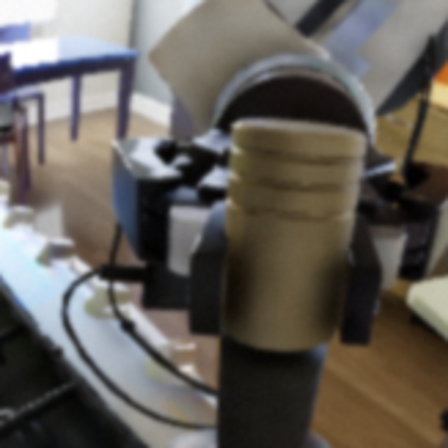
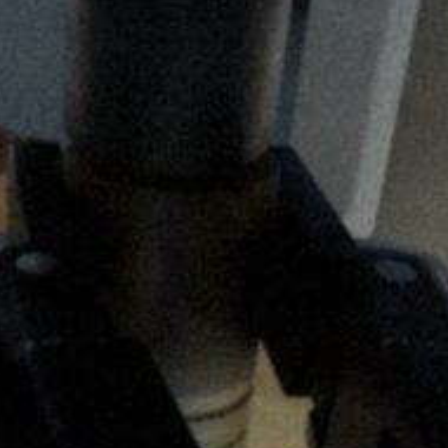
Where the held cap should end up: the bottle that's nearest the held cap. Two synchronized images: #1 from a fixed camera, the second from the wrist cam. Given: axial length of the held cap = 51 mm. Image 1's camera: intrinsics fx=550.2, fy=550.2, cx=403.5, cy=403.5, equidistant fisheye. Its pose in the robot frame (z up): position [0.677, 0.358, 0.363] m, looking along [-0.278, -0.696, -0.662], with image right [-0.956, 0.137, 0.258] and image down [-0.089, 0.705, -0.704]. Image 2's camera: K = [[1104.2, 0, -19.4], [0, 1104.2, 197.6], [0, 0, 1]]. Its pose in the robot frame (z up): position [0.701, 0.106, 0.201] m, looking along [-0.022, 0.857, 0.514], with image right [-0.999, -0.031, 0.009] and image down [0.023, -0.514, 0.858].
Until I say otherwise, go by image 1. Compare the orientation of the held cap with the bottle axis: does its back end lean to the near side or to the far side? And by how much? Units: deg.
far side, 11°
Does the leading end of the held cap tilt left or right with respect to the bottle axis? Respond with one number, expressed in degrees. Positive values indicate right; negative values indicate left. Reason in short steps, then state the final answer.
Leading end at [279, 324]
50 mm back along its center line: [300, 130]
If it were straight, that would be at [312, 140]
The difference has a component of 14.1 px left
At about 4.5 px/mm, that's 14.1 / 4.5 = 3.1 mm
Its back end leans asin(3.1 / 50) = 4° that way, so its leading end points right
Final answer: 4
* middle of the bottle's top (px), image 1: [274, 339]
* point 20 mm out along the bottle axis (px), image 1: [283, 275]
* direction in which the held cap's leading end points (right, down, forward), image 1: [-0.17, 0.83, 0.53]
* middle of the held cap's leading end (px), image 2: [170, 155]
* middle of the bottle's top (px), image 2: [166, 124]
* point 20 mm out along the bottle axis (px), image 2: [156, 244]
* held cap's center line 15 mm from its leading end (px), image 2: [160, 254]
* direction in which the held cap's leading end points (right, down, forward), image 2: [0.04, -0.94, -0.33]
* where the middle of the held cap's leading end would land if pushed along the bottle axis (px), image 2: [173, 126]
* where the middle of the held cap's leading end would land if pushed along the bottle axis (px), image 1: [277, 338]
